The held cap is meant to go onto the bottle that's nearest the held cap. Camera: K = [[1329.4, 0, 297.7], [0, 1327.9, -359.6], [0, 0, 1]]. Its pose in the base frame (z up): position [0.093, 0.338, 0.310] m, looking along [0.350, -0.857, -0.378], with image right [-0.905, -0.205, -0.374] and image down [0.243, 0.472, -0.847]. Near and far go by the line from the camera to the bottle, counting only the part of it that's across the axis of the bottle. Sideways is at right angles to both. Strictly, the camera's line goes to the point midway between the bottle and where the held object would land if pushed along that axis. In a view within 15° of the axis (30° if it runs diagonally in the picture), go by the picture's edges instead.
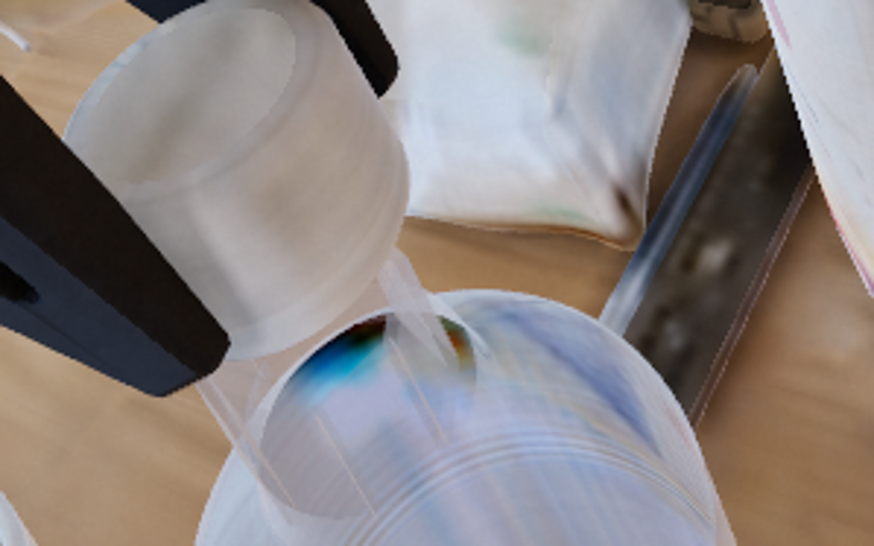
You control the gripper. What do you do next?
Tilt the held cap's tail end 4 degrees closer to the camera, pivoting on its lower end. Move the held cap 2.2 mm left and 1.0 mm closer to the camera. Then guide it straight on.

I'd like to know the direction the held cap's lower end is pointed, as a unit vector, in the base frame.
[-0.06, 0.04, -1.00]

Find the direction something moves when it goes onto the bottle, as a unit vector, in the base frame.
[0.00, 0.00, -1.00]

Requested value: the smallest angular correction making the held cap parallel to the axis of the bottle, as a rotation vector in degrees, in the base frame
[-2, -3, 0]
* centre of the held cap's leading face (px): (279, 237)
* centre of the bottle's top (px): (294, 310)
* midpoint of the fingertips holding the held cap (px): (293, 226)
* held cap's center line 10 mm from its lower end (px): (234, 162)
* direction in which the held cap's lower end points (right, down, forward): [0.42, 0.85, 0.32]
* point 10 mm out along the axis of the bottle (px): (255, 241)
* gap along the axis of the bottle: 7.8 mm
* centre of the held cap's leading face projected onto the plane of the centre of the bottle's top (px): (309, 290)
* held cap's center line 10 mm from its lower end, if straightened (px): (238, 165)
